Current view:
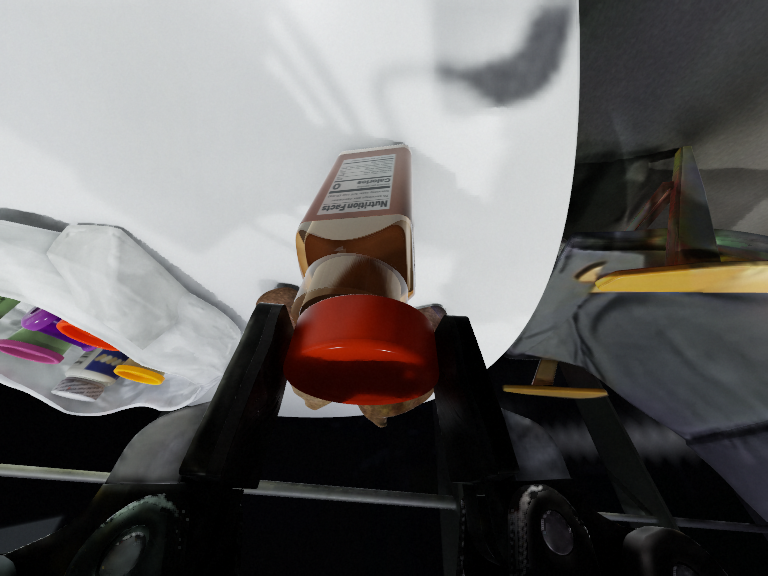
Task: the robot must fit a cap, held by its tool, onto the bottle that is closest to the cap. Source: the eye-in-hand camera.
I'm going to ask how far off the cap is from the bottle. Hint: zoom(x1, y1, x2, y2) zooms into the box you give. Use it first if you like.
zoom(220, 210, 490, 480)
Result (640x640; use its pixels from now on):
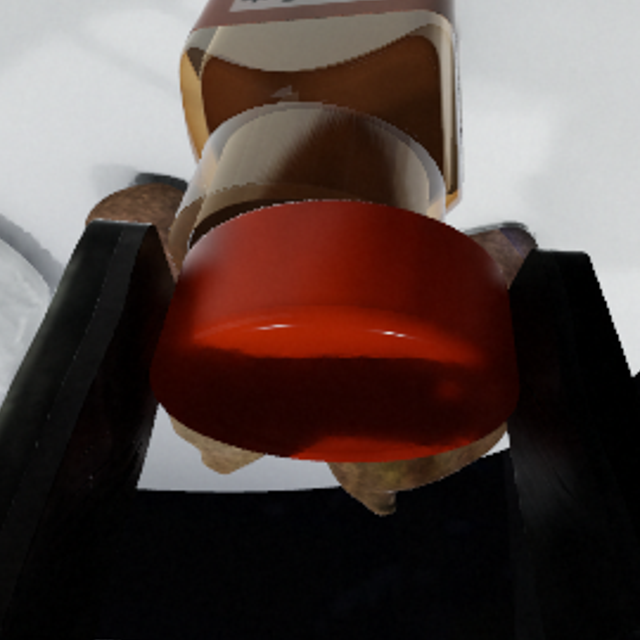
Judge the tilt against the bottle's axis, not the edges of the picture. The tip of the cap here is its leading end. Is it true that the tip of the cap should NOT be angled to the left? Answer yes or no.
yes
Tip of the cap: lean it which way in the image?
Right
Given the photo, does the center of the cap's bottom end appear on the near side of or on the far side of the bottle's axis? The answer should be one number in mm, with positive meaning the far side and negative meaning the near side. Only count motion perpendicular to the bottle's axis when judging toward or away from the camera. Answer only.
1.2
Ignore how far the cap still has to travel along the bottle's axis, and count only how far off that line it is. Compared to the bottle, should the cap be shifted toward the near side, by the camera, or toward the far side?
Toward the near side, 1.2 mm.
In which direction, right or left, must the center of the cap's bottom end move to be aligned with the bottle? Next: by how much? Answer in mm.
5.9 mm left
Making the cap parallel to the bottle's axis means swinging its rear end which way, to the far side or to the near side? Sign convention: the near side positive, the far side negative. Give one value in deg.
-1
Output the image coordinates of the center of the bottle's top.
[307, 274]
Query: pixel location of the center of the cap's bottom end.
[346, 302]
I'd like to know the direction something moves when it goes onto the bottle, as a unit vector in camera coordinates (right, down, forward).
[0.07, -0.75, 0.66]
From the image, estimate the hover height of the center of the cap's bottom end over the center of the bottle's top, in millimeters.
2.8
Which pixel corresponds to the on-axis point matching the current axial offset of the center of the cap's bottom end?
[304, 291]
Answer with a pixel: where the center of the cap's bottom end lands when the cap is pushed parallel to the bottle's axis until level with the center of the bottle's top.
[348, 284]
